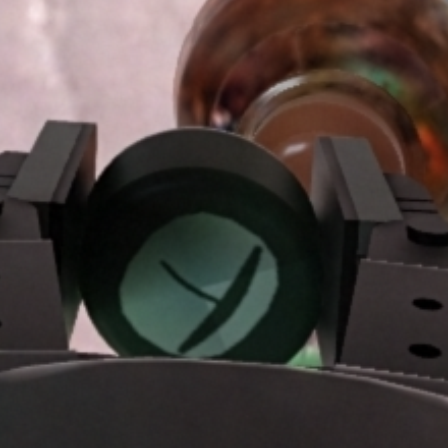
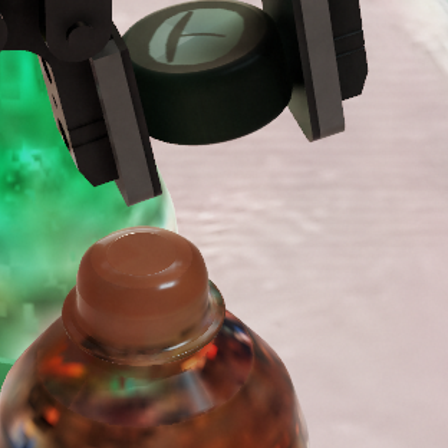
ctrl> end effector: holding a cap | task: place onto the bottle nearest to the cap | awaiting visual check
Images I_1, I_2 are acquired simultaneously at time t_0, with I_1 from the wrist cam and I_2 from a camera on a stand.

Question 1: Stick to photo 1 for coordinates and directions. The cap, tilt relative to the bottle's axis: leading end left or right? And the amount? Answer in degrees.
Left, 9 degrees

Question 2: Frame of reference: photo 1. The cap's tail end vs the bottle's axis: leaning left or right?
Right

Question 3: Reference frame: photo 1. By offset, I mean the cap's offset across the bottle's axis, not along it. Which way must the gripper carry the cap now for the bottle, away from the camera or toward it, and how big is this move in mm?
Away from the camera, 3.2 mm.

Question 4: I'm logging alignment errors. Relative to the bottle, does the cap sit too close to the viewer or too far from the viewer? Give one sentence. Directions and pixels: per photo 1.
It sits too close to the viewer.

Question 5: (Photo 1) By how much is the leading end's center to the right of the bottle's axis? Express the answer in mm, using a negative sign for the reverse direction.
-14.5

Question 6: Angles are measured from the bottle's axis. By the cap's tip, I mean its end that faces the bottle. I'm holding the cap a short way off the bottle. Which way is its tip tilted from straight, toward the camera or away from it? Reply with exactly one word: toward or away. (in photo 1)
toward
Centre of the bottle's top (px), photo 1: (319, 193)
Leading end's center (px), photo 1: (200, 227)
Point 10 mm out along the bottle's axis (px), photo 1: (313, 215)
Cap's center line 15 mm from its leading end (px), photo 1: (197, 283)
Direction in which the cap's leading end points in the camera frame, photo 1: [0.04, -0.24, 0.97]
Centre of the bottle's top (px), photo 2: (141, 253)
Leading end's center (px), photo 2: (212, 106)
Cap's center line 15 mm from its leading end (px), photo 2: (197, 38)
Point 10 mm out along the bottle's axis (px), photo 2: (139, 213)
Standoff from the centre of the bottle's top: 36.4 mm
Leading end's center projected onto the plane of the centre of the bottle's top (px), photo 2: (216, 259)
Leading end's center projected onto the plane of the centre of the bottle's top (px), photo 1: (239, 144)

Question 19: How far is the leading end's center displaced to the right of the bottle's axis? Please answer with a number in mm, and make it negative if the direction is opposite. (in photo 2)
14.6

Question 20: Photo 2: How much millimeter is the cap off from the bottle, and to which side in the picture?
14.6 mm to the right
